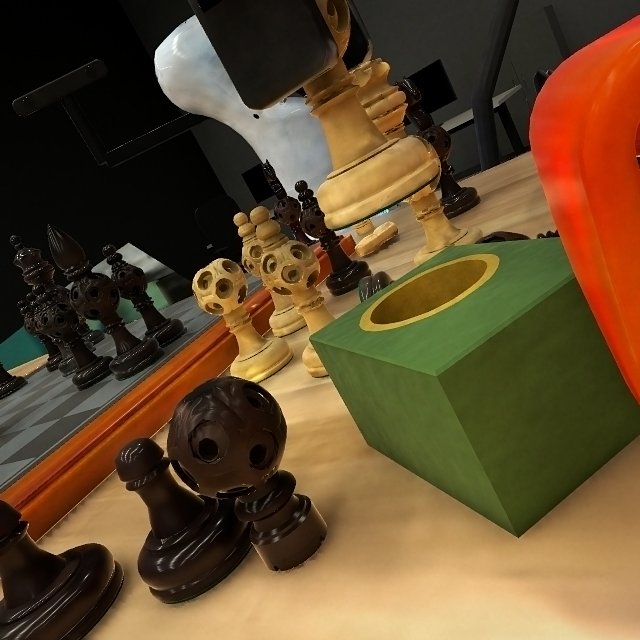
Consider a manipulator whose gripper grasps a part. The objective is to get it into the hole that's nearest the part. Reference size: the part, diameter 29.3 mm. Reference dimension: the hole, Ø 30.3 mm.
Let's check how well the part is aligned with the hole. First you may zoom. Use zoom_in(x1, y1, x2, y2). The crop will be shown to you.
zoom_in(140, 0, 520, 380)
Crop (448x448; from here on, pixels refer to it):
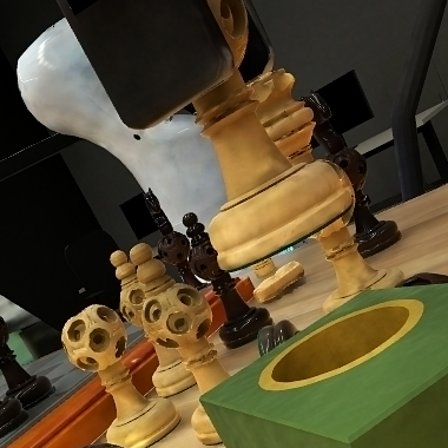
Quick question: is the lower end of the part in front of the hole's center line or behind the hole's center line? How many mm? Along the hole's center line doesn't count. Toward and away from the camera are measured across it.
3.8 mm behind
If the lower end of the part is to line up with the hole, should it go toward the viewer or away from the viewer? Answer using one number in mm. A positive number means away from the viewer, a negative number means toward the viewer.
-3.8
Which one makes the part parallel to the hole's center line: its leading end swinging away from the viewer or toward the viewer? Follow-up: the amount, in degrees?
0 degrees
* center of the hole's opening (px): (338, 343)
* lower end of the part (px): (287, 238)
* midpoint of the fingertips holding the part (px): (213, 97)
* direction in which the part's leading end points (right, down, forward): [0.47, 0.85, 0.23]
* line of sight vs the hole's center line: 74 degrees
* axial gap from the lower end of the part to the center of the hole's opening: 23.1 mm
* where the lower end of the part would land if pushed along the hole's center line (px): (336, 338)
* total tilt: 0 degrees
